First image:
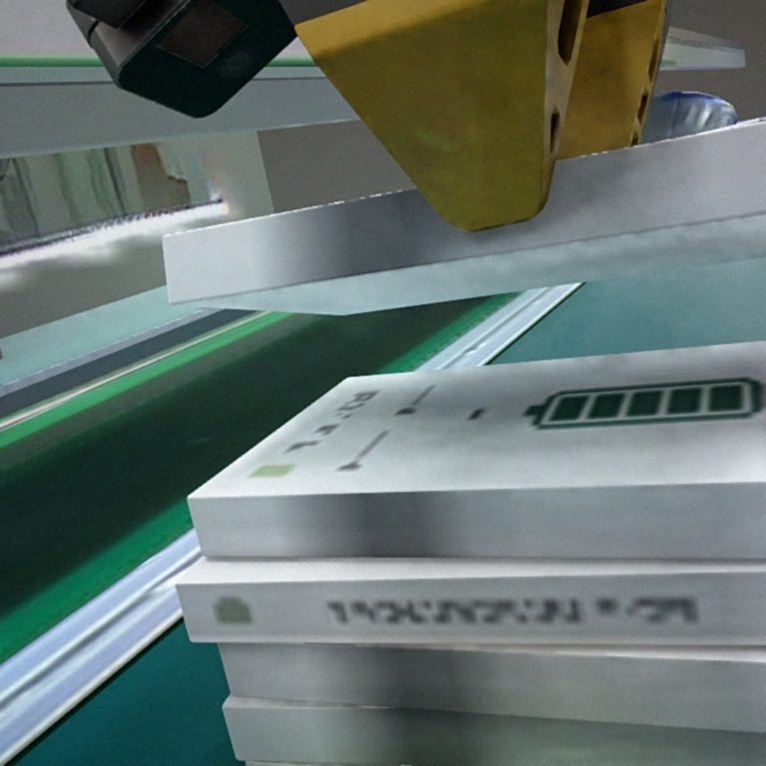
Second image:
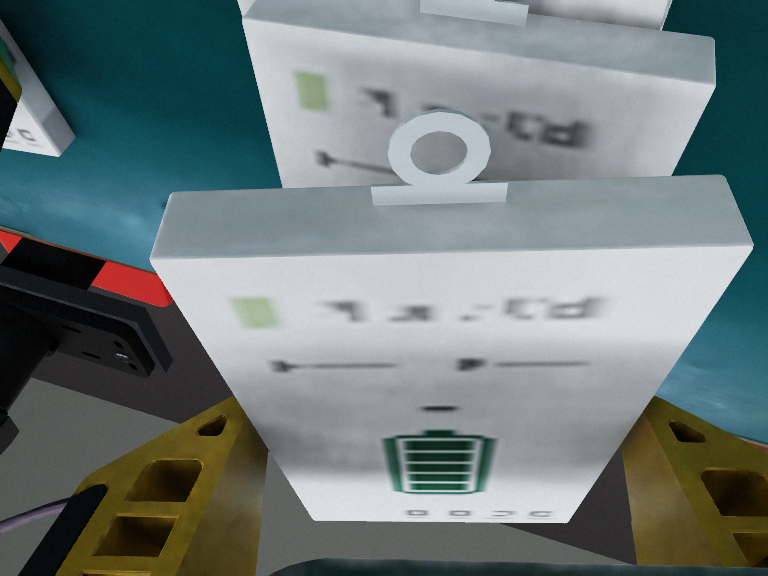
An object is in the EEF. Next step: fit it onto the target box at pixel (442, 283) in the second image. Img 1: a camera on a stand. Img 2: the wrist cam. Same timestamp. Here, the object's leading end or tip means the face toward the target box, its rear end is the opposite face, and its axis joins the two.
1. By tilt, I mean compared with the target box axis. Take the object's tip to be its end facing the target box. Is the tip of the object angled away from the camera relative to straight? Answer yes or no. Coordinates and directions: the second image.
yes
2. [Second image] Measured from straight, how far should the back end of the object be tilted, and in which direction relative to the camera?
2°, away from the camera
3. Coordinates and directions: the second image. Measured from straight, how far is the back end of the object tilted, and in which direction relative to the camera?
2°, toward the camera
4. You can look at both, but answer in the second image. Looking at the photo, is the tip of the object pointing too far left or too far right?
It's pointing too far left.
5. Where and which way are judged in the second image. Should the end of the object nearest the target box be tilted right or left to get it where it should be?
right
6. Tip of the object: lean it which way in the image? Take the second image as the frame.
Right
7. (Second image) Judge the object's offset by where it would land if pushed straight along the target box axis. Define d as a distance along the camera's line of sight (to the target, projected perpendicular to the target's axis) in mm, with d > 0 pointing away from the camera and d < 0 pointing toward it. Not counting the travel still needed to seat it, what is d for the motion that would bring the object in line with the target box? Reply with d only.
-2
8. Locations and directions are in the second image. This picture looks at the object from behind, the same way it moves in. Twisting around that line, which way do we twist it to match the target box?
Clockwise.
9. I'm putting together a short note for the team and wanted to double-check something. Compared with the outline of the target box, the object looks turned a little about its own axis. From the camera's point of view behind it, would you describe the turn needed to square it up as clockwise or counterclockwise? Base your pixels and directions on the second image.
Clockwise
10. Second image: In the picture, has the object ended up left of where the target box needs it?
No
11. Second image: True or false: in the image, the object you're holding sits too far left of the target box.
False
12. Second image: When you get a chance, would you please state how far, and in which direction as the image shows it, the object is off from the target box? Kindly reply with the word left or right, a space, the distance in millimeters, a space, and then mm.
right 6 mm
